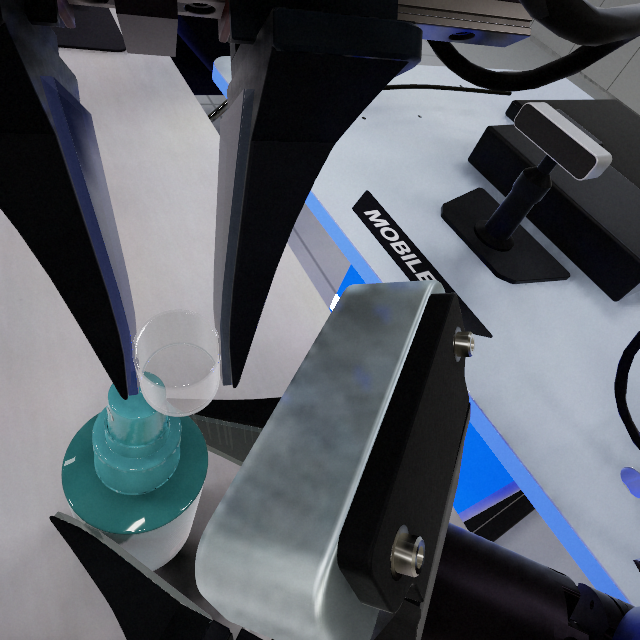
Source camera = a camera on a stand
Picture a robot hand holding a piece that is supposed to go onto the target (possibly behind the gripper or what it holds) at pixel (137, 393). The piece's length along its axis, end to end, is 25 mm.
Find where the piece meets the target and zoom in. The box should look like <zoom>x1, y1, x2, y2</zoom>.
<zoom>80, 260, 310, 490</zoom>
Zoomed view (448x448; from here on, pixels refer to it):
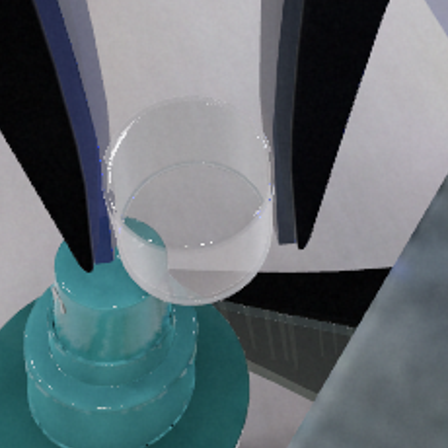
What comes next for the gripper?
Swing the piece's top 4.8 degrees to the right and 14.7 degrees further from the camera, pivoting on its leading end. Move the piece 10.6 mm to the left and 2.9 mm nearer to the camera. Then guide it straight on.
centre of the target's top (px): (112, 259)
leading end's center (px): (196, 231)
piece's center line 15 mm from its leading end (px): (192, 197)
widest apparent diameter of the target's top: 115 px
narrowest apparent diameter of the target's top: 94 px
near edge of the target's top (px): (107, 309)
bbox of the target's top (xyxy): [54, 213, 168, 308]
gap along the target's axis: 3.1 mm
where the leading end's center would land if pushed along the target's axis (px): (194, 242)
